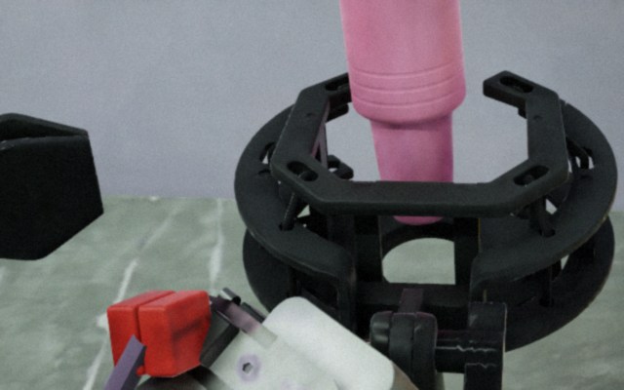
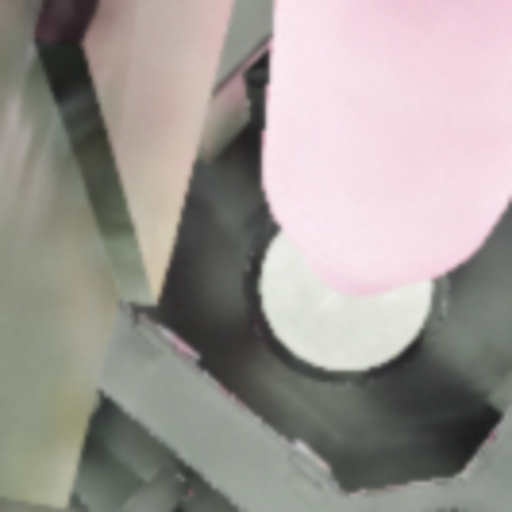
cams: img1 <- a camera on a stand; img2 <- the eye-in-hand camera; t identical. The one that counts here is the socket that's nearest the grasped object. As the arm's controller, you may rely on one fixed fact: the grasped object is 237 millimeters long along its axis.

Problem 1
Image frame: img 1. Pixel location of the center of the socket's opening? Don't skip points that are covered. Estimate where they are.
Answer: [427, 254]
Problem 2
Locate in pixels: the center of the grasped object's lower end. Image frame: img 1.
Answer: [420, 213]
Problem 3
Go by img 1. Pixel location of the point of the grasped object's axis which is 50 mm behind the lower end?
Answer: [404, 52]
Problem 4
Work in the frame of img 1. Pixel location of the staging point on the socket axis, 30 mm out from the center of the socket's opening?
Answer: [424, 169]
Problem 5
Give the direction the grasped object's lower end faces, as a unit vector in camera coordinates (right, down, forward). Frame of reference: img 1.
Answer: [0.12, 0.90, 0.43]
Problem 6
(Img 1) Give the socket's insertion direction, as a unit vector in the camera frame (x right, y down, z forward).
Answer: [0.06, 0.81, 0.58]
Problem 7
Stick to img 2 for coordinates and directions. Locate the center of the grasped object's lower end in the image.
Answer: [358, 246]
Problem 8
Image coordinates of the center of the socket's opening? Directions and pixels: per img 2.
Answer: [345, 284]
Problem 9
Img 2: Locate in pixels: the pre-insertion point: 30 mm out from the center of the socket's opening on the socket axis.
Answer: [354, 266]
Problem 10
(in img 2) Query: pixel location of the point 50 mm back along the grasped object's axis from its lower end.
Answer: [396, 134]
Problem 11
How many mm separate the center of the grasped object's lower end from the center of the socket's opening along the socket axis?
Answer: 11.2 mm
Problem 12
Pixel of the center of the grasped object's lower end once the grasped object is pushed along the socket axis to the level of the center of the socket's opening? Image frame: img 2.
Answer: [355, 253]
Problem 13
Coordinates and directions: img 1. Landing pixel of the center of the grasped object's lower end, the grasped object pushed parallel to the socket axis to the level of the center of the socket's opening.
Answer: [421, 244]
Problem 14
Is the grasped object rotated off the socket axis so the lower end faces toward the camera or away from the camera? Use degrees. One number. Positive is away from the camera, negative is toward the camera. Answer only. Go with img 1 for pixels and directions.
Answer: -10
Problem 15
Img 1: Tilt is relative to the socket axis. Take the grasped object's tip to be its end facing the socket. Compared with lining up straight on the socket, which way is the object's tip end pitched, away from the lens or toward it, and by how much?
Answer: Toward the lens, 10°
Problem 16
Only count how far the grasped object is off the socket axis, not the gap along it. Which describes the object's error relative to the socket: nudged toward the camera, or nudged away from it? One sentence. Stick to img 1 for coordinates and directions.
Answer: It's nudged away from the camera.
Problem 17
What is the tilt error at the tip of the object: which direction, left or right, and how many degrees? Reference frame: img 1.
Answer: Right, 4°
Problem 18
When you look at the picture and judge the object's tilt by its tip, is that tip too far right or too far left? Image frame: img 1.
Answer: The tip is too far right.
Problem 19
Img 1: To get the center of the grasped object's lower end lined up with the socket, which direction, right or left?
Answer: Right
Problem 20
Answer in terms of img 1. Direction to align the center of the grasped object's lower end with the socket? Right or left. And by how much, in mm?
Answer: Right, 1.5 mm
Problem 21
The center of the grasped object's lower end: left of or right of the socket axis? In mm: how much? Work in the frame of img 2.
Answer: Right, 1.5 mm
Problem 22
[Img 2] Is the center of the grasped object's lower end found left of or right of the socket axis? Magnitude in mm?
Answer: Right, 1.5 mm
